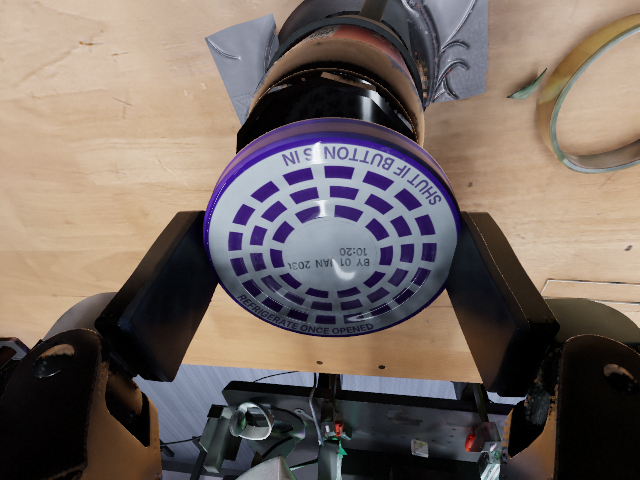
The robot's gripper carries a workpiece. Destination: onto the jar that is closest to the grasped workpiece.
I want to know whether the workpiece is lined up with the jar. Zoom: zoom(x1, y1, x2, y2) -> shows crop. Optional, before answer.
zoom(200, 0, 590, 390)
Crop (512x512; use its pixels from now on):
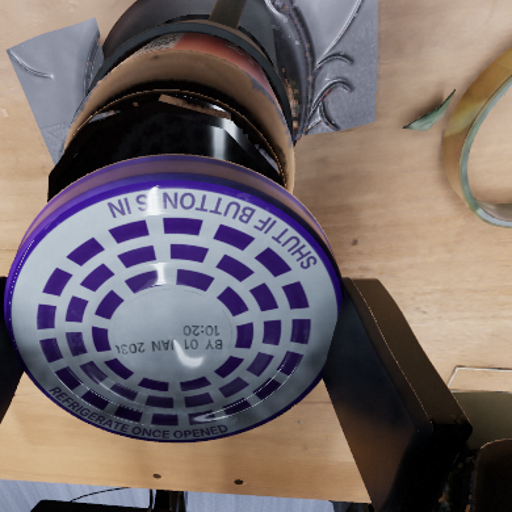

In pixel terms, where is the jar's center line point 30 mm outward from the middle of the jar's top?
(143, 307)

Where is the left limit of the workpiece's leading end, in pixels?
(12, 291)

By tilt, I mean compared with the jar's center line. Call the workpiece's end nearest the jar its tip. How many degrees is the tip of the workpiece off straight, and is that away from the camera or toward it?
1.7°, away from the camera

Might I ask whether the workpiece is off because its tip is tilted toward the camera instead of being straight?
No

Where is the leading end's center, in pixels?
(172, 316)

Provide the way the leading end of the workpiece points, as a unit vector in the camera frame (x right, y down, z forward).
[0.04, -0.60, 0.80]

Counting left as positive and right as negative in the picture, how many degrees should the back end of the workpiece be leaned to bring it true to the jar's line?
4.9°

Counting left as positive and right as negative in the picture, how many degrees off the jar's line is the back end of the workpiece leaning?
-4.9°

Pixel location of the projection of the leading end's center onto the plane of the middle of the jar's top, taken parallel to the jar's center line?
(181, 259)

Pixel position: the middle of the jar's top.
(162, 235)

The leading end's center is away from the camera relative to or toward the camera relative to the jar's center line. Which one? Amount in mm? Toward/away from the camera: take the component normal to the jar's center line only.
Away, 6 mm

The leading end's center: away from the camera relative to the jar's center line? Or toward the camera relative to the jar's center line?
Away

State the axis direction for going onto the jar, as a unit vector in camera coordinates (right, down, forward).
[0.13, -0.61, 0.78]

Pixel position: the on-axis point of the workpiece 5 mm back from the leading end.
(172, 331)
